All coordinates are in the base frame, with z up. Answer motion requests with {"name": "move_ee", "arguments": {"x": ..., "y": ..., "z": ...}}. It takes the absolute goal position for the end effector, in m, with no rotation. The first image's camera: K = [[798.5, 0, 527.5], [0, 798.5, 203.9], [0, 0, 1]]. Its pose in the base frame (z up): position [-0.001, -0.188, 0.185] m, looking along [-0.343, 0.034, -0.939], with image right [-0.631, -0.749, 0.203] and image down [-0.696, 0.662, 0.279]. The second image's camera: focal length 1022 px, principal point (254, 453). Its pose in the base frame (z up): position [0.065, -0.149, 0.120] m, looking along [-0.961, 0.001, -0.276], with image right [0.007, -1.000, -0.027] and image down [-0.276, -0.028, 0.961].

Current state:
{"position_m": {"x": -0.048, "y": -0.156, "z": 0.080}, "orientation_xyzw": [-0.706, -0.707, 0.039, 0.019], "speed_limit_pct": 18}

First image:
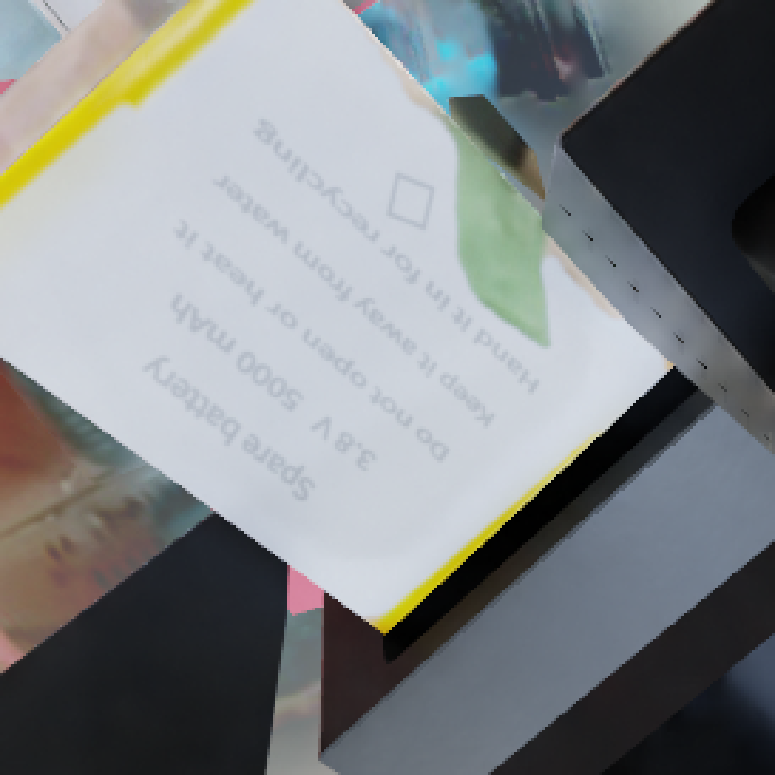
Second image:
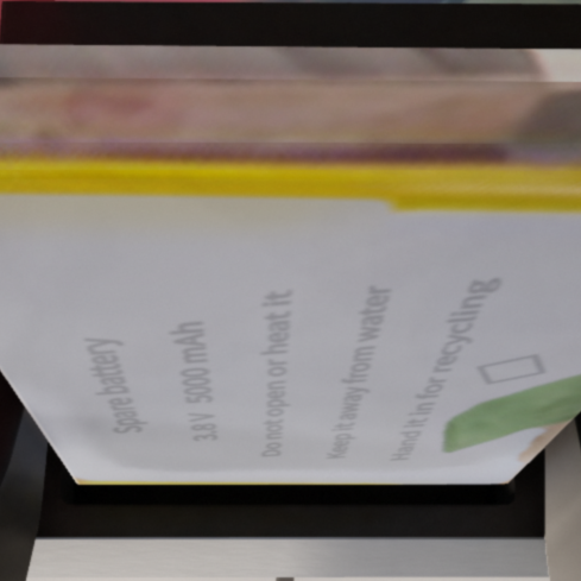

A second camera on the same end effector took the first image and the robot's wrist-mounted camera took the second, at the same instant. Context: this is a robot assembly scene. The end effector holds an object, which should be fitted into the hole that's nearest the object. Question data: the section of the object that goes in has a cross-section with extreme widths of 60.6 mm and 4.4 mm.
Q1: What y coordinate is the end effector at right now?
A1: -0.156 m
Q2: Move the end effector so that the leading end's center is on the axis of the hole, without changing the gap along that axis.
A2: {"name": "move_ee", "arguments": {"x": -0.048, "y": -0.156, "z": 0.080}}
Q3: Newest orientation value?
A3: [-0.706, -0.707, 0.039, 0.019]
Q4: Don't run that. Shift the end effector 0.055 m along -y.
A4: {"name": "move_ee", "arguments": {"x": -0.048, "y": -0.211, "z": 0.080}}
